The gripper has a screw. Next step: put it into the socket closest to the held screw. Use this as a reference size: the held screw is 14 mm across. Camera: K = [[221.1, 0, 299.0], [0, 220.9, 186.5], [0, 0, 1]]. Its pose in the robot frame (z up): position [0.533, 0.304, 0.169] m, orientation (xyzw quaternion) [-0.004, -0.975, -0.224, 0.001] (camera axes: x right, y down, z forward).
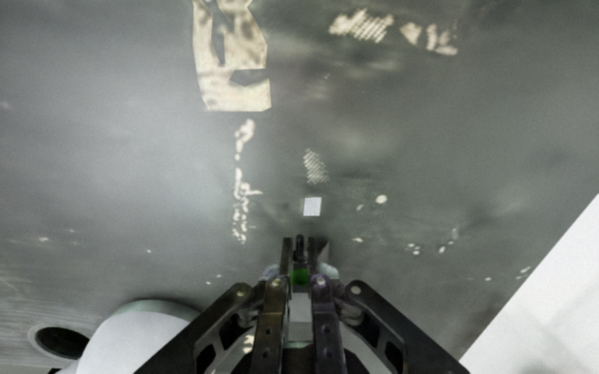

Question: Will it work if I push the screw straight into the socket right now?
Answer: No. Swing the screw's tail end 4° towards the camera, pivoting on its leading end. Shift the screw 1.6 mm right and 2.2 mm towards the camera. Then push it straight in.
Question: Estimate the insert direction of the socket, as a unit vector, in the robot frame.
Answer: [0.00, 1.00, 0.00]
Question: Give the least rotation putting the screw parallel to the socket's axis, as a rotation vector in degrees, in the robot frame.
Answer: [-4, 0, 1]
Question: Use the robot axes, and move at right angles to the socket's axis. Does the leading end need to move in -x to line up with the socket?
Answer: Yes
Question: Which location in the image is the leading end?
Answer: (299, 260)
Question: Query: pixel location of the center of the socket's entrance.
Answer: (301, 276)
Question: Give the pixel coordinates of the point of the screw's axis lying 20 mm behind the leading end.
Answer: (299, 237)
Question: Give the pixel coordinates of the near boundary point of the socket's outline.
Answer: (301, 284)
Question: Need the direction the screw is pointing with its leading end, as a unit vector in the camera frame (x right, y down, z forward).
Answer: [-0.02, 0.93, 0.37]
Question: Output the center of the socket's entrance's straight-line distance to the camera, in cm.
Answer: 18.8 cm
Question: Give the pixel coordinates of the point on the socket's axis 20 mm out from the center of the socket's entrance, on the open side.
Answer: (301, 257)
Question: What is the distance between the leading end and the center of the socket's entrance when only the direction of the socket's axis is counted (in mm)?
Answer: 15.4 mm
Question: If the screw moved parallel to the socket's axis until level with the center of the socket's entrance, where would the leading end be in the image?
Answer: (299, 274)
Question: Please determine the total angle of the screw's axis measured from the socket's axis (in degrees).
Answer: 4°
